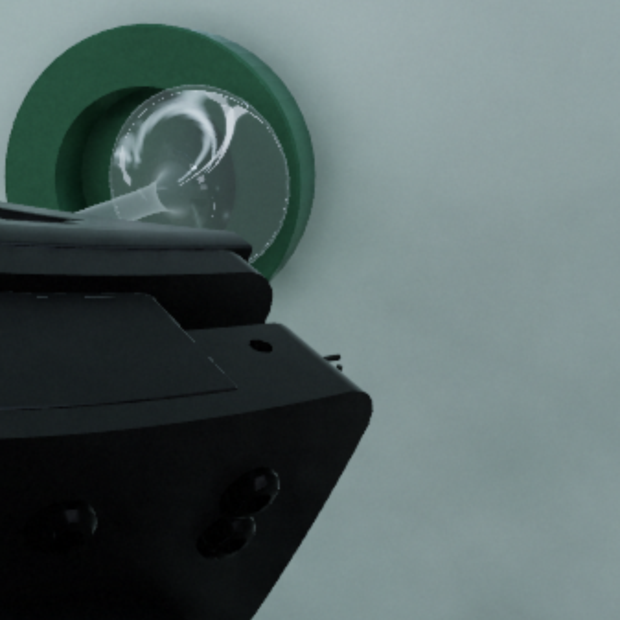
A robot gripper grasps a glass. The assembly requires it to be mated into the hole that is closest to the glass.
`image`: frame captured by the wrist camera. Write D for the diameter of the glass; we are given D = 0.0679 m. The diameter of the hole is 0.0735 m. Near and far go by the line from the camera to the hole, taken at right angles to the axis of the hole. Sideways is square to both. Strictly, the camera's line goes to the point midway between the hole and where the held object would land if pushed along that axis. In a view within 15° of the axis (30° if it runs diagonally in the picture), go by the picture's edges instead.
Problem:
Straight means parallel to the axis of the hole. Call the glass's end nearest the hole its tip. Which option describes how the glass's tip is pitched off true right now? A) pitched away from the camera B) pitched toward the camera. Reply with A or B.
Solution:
B
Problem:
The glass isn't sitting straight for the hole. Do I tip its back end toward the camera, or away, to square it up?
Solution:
Toward
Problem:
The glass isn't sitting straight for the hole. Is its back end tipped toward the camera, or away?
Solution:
Away
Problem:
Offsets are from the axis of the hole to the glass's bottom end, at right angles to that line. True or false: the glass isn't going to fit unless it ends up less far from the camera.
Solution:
False
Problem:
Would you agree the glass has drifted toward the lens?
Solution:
Yes
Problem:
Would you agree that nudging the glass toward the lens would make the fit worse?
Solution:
Yes
